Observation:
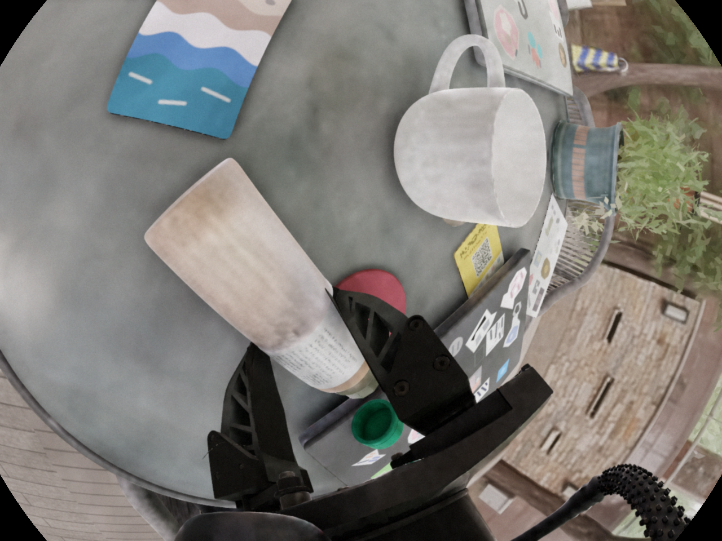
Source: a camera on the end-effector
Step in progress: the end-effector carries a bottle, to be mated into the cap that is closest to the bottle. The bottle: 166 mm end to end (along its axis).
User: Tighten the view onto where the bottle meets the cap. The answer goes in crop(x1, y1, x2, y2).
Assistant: crop(220, 260, 450, 490)
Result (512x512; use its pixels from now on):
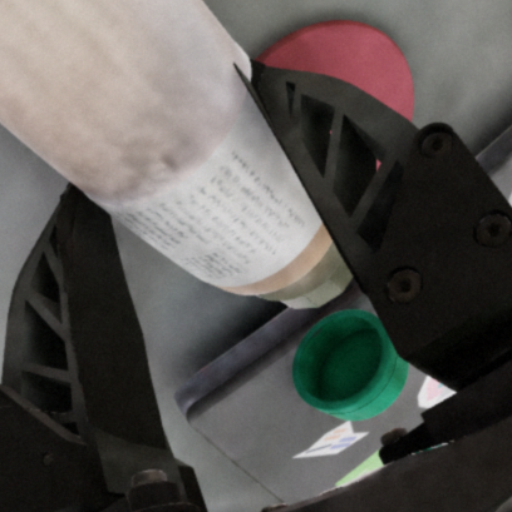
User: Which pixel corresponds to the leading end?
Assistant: [312, 261]
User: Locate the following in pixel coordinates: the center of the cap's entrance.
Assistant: [339, 358]
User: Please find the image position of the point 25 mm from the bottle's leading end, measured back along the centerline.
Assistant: [274, 227]
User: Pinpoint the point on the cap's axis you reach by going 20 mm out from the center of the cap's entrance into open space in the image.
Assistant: [309, 337]
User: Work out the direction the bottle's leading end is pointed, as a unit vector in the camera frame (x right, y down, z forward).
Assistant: [0.46, 0.67, 0.58]
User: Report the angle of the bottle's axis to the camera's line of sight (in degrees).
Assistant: 38
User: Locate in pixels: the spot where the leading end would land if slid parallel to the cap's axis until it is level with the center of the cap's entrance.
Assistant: [361, 304]
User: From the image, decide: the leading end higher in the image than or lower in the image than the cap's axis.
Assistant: higher
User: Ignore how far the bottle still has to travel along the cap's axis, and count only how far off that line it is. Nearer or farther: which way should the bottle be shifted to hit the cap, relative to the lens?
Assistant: Nearer
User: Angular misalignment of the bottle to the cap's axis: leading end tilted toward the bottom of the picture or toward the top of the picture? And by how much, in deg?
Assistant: 1° up
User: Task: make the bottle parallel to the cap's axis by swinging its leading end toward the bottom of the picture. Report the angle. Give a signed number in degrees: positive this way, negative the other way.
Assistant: 1
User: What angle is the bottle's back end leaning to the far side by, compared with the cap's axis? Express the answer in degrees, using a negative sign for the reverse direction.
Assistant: -7
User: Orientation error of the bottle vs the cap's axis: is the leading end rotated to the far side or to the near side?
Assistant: far side
